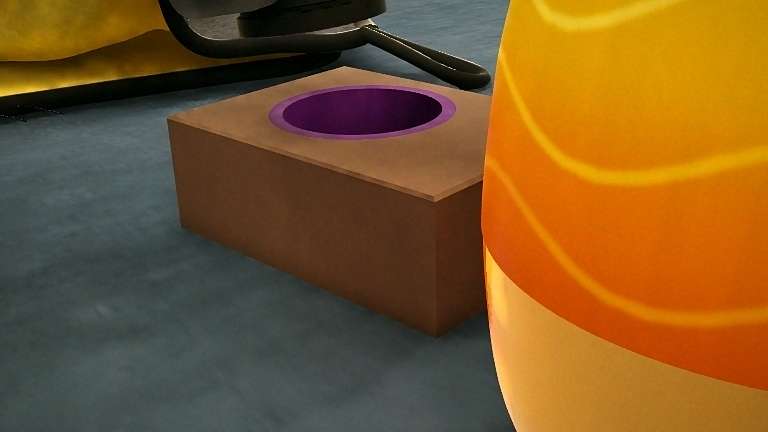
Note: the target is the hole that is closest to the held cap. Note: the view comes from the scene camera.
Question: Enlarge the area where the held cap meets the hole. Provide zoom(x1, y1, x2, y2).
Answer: zoom(130, 0, 510, 380)
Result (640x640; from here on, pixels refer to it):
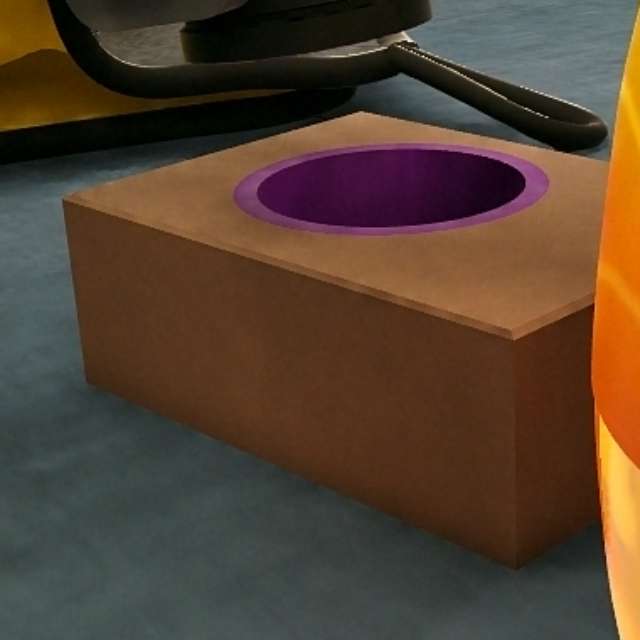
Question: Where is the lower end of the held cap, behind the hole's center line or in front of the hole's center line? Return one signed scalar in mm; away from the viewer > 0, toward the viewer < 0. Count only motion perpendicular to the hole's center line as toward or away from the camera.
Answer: 5.4
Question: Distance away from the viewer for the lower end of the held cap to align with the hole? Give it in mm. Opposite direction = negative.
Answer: -5.4
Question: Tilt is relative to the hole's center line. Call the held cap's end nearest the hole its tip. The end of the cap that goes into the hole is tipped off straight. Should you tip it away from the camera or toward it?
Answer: away
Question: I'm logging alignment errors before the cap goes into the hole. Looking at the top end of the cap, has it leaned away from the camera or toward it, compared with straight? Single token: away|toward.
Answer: away
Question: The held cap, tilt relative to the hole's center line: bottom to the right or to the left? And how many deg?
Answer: 6.8° right
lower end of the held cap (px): (309, 39)
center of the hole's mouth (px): (391, 184)
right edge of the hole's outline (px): (525, 178)
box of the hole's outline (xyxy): [257, 148, 526, 227]
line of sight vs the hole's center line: 73.4°
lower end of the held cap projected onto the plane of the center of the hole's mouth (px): (317, 175)
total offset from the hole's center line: 10.1 mm
